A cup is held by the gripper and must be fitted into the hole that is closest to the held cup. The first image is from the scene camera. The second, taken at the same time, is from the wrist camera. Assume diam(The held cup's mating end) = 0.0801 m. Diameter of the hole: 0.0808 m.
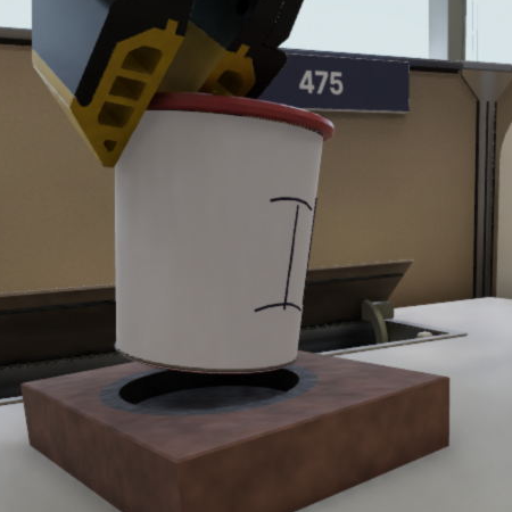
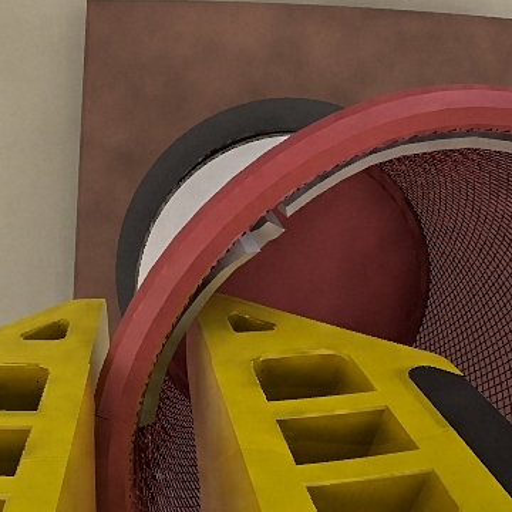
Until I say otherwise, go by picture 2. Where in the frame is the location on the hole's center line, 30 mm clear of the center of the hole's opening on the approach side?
[306, 284]
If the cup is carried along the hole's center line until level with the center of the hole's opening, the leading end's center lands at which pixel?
[282, 281]
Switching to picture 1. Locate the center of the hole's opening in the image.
[210, 383]
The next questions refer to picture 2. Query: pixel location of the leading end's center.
[289, 288]
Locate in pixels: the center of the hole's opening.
[289, 271]
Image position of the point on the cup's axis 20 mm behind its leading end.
[308, 307]
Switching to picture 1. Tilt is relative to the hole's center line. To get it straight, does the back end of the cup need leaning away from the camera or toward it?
Away from the camera
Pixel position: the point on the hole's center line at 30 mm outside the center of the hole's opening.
[204, 317]
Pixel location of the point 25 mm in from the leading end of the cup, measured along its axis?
[211, 296]
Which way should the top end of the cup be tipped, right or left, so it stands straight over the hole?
It should be tipped left.
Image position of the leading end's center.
[207, 352]
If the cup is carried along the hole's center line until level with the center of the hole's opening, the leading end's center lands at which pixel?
[210, 385]
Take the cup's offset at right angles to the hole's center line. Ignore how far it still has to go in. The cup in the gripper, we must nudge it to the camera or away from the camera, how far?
Away from the camera, 3 mm.
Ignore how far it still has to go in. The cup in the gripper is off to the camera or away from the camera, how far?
To the camera, 3 mm.
